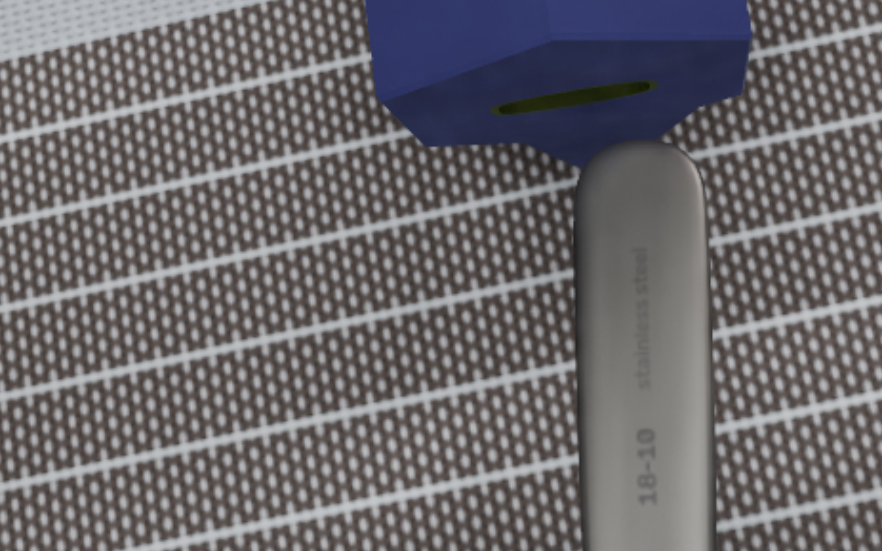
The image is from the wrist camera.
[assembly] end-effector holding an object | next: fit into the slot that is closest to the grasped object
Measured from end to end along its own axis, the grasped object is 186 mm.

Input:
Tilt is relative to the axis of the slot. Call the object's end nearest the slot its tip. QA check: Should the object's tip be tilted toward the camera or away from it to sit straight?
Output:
The tip should be tilted 14° toward the camera.

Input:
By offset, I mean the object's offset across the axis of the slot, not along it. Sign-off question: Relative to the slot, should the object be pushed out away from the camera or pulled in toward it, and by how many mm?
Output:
Out away from the camera, 6.4 mm

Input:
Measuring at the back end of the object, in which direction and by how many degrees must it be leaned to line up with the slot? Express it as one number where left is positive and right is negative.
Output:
-7°

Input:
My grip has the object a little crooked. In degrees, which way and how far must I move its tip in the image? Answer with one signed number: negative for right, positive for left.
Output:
7°

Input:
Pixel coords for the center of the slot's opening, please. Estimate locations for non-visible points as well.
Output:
(574, 98)

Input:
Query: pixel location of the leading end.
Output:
(638, 141)

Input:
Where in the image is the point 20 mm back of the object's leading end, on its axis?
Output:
(643, 328)

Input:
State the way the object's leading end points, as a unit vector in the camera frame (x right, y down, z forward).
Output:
[-0.01, -0.90, 0.43]

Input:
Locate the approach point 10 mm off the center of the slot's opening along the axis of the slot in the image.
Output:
(587, 188)

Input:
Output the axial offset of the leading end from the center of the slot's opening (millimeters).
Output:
7.2

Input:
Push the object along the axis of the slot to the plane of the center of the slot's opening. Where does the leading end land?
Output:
(627, 73)

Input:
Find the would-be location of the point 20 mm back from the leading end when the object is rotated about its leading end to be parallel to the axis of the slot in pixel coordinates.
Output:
(670, 336)
